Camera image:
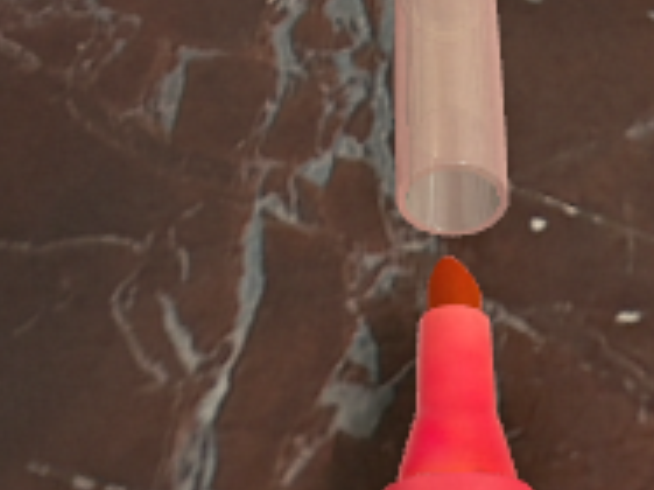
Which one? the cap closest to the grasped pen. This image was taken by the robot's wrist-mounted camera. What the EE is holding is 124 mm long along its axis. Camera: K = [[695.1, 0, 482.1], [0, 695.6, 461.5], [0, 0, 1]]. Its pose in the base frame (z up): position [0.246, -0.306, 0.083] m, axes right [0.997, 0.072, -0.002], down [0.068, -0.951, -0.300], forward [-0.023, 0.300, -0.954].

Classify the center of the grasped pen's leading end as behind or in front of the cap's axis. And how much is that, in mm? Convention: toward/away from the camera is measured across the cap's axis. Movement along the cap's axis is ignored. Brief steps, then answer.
Leading end at [453, 268], cap at [452, 202]
Gap along the axis ≈ 15.0 mm
Pushed straight in, it lands at [449, 156]
Its miss has a component of 45.6 px toward the viewer
Scale that way ≈ 5.62 px/mm
Offset = 45.6 / 5.62 = 8.1 mm
So: in front, 8.1 mm

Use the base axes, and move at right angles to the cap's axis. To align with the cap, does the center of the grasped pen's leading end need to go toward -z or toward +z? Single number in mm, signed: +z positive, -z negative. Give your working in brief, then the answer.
Move to the right ≈ 0.2 mm, along [0.99, 0.12, -0.02]
Move away from the viewer ≈ 8.1 mm, along [-0.02, 0.00, -1.00]
z: 0.2 × -0.02 + 8.1 × -1.0 = -8.1 mm
So: -8.1

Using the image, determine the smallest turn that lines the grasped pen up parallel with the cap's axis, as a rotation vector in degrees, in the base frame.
[3, 0, 1]

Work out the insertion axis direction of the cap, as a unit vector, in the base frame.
[-0.12, 0.99, 0.00]

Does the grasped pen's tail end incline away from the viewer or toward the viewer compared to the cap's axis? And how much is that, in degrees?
toward, 3 degrees
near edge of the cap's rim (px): [451, 171]
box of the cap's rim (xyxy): [408, 172, 496, 229]
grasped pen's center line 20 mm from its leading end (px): [456, 436]
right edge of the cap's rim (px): [497, 201]
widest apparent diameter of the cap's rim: 88 px
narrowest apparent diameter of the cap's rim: 58 px
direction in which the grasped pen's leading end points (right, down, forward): [-0.03, -0.94, 0.35]
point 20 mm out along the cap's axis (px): [457, 343]
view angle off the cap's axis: 52 degrees
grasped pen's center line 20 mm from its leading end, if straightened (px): [459, 439]
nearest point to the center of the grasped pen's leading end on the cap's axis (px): [456, 306]
